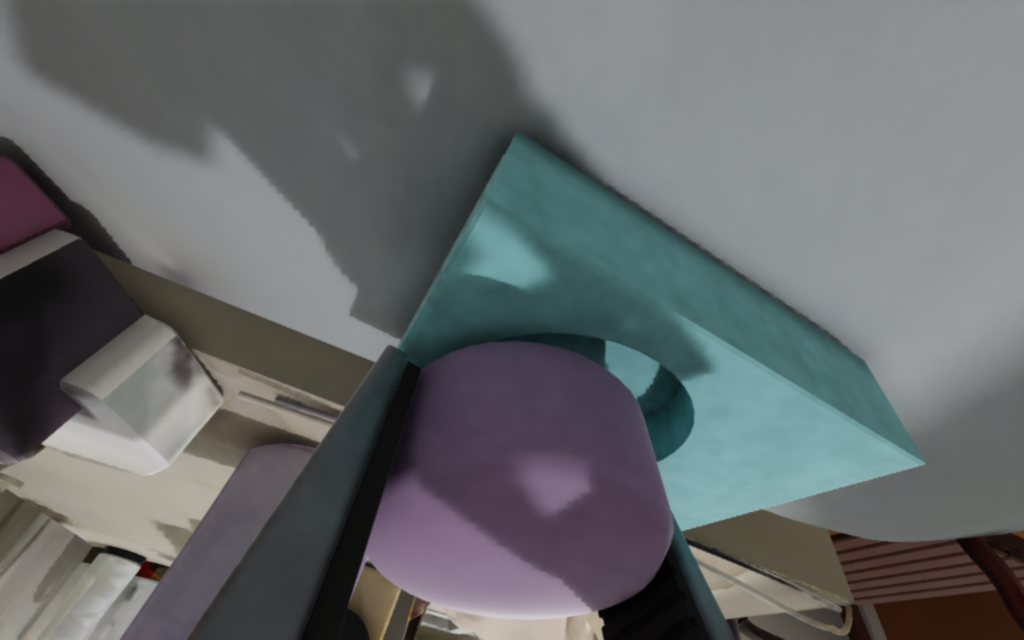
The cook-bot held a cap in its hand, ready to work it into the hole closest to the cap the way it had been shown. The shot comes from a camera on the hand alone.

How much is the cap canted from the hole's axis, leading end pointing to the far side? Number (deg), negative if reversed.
10

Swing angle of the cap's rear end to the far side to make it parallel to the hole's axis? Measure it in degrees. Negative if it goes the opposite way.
10

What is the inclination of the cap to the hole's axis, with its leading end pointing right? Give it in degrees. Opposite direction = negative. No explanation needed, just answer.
-7

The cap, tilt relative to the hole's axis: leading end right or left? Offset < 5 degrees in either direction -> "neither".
Left

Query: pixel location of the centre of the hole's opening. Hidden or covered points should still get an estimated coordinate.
(563, 417)

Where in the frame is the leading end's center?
(516, 435)

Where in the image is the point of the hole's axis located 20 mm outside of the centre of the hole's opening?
(555, 503)

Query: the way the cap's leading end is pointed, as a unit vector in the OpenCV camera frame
[0.05, -0.57, 0.82]

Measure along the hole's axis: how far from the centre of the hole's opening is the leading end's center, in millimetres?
6.8 mm

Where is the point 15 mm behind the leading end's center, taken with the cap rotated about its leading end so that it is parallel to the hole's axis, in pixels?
(504, 502)

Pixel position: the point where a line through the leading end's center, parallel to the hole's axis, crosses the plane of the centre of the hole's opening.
(521, 410)
